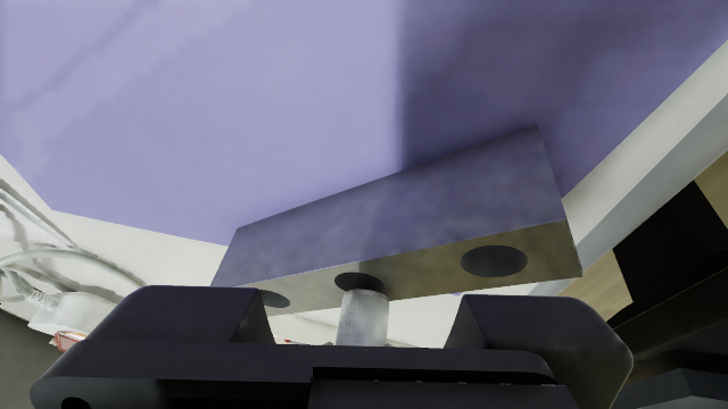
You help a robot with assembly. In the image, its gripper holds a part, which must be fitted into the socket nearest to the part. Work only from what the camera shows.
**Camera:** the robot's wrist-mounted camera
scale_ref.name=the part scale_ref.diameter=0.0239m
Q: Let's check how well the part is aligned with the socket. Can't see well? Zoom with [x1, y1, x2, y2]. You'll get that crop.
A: [290, 260, 420, 390]
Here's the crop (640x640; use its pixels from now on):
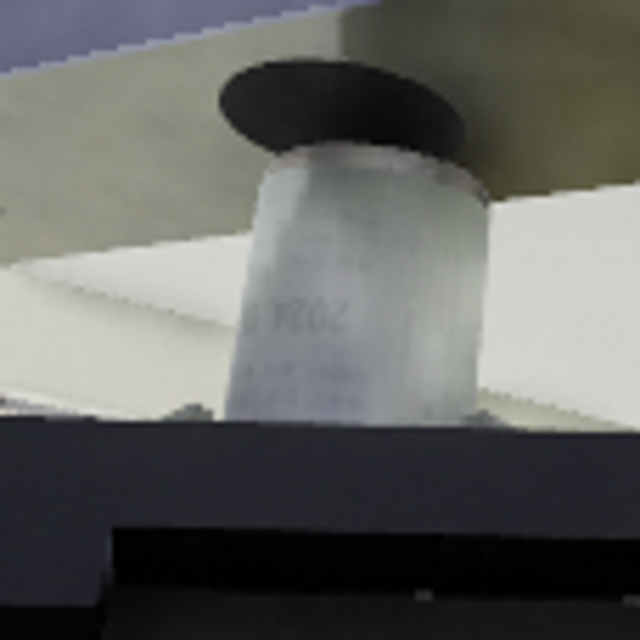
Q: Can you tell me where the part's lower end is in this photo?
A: x=379, y=177
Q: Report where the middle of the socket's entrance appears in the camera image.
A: x=341, y=119
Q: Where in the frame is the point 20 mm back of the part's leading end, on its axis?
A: x=353, y=380
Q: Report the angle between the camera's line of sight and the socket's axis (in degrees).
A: 65°
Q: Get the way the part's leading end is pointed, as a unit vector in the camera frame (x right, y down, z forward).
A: [0.13, -0.83, 0.54]
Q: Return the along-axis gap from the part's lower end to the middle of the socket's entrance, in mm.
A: 2 mm
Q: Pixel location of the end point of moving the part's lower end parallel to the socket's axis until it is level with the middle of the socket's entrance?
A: x=381, y=161
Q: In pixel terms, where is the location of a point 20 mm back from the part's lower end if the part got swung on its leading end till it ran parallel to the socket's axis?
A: x=350, y=373
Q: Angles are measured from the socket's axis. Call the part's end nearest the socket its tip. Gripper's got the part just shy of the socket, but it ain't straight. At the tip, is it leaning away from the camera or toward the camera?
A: Toward
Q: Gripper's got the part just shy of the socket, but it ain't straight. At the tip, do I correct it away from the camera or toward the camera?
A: Away
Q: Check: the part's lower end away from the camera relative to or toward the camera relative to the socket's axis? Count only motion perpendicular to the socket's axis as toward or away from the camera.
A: away
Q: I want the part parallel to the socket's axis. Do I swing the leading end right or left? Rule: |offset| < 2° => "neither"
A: neither
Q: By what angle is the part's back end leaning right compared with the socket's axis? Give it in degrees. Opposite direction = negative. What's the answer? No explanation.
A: 1
